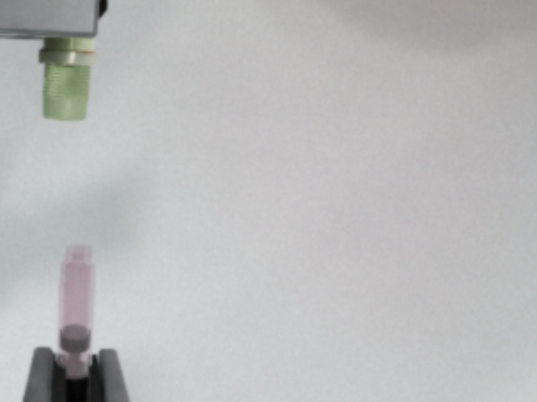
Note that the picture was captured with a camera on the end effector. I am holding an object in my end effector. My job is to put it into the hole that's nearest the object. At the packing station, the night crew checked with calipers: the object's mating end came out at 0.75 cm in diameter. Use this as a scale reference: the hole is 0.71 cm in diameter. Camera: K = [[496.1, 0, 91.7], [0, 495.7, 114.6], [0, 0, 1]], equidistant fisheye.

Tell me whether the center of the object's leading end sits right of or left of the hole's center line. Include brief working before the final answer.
Leading end at (78, 248), hole at (64, 118)
Gap along the axis ≈ 25.3 mm
Pushed straight in, it lands at (86, 121)
Its miss has a component of 22.4 px right
Scale that way ≈ 5.29 px/mm
Offset = 22.4 / 5.29 = 4.2 mm
Answer: right
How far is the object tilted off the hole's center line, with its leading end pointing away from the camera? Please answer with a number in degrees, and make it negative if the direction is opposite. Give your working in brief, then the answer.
Leading end at (78, 248)
30 mm back along its center line: (73, 370)
If it were straight, that would be at (71, 371)
The difference has a component of 1.0 px away from the camera
At about 2.56 px/mm, that's 1.0 / 2.56 = 0.4 mm
Its back end leans asin(0.4 / 30) = 1° that way, so its leading end points towards the camera
Answer: -1
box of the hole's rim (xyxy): [45, 115, 83, 120]
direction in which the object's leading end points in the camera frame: [0.05, -0.99, -0.12]
